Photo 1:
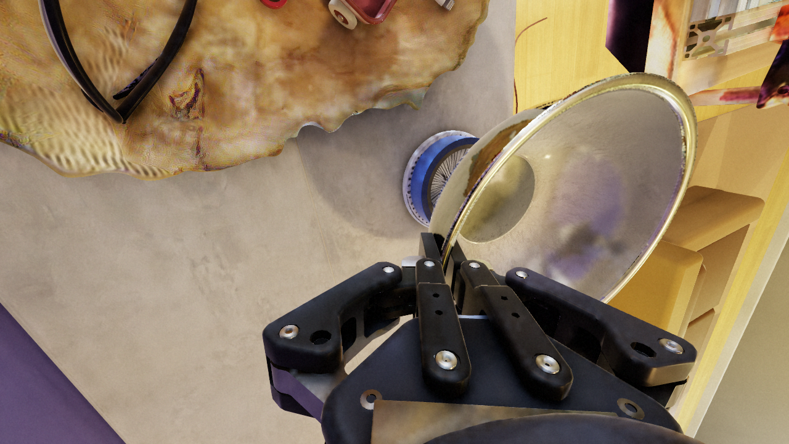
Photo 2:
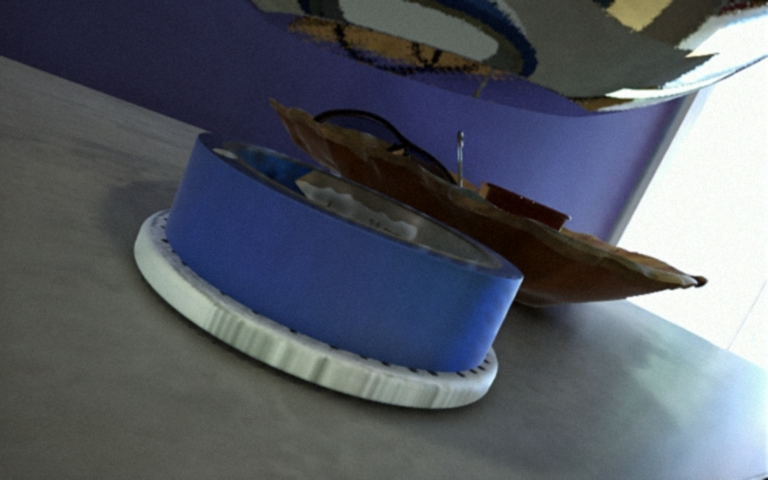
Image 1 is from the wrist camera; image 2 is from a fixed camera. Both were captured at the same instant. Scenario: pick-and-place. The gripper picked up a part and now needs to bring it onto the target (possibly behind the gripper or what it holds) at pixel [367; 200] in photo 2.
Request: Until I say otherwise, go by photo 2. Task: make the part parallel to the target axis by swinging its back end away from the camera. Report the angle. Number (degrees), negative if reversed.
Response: 4
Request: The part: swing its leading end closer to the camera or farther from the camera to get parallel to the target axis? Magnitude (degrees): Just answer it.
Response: Closer, 4 degrees
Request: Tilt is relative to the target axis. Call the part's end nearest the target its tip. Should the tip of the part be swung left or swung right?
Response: It should be swung left.
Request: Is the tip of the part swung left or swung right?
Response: It's swung right.
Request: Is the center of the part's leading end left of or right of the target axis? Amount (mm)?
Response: Right, 0.3 mm
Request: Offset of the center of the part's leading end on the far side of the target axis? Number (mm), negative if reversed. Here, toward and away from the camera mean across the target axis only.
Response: -4.6
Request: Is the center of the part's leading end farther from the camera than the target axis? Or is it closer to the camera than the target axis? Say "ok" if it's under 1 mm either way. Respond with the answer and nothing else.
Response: Closer
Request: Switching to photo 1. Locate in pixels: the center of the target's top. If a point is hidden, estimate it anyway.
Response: (465,189)
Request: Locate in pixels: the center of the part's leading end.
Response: (495,201)
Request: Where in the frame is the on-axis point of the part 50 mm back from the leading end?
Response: (541,229)
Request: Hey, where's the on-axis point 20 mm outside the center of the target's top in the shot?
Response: (478,194)
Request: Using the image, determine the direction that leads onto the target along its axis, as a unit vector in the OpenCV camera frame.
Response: [-0.37, -0.34, 0.87]
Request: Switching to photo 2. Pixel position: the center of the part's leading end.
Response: (424,70)
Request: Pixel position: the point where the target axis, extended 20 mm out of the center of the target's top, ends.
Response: (396,133)
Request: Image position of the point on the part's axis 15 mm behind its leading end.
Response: (442,11)
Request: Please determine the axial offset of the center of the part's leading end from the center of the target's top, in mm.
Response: 37.4 mm
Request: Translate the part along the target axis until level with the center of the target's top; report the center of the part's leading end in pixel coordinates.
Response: (368,202)
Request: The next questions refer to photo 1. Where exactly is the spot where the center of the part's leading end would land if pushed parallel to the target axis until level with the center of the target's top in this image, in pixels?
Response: (469,190)
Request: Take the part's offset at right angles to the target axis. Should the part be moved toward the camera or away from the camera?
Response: toward the camera
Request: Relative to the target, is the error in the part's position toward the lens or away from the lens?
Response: Away from the lens
